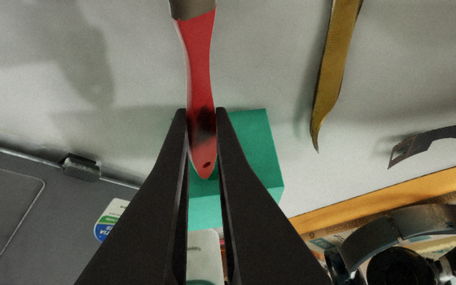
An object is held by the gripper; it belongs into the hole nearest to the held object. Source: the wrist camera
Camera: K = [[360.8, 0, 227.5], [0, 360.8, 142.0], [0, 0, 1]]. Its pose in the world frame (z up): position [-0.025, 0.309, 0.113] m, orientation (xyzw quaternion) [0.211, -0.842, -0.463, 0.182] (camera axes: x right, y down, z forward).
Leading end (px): [204, 174]
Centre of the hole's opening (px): [219, 174]
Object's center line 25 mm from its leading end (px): [202, 148]
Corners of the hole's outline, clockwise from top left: [205, 170], [231, 167], [233, 177], [206, 181]
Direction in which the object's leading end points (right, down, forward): [-0.02, 0.51, 0.86]
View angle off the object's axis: 25.9°
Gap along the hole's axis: 2.1 mm
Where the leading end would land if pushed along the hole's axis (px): [205, 176]
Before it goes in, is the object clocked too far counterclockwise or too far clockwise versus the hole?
counterclockwise
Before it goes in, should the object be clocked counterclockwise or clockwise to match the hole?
clockwise
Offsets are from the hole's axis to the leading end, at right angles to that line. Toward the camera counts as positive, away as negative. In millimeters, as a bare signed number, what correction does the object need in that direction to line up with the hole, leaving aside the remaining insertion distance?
-0.8
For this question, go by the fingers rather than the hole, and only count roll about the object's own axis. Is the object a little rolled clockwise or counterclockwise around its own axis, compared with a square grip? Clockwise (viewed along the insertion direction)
Counterclockwise
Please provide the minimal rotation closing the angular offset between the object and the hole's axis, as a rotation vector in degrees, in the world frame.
[0, 0, 1]
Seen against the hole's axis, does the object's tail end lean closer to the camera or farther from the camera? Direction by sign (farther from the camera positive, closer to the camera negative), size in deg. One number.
0.3
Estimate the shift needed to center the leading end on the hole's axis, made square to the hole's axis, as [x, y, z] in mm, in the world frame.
[-6.0, -3.6, -0.6]
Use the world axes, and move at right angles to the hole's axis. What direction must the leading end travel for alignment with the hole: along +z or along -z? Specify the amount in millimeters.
0.6 mm -z
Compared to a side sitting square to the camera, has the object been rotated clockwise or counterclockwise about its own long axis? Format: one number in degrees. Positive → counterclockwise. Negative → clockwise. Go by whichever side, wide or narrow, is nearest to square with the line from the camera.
26.4
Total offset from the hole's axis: 7.1 mm
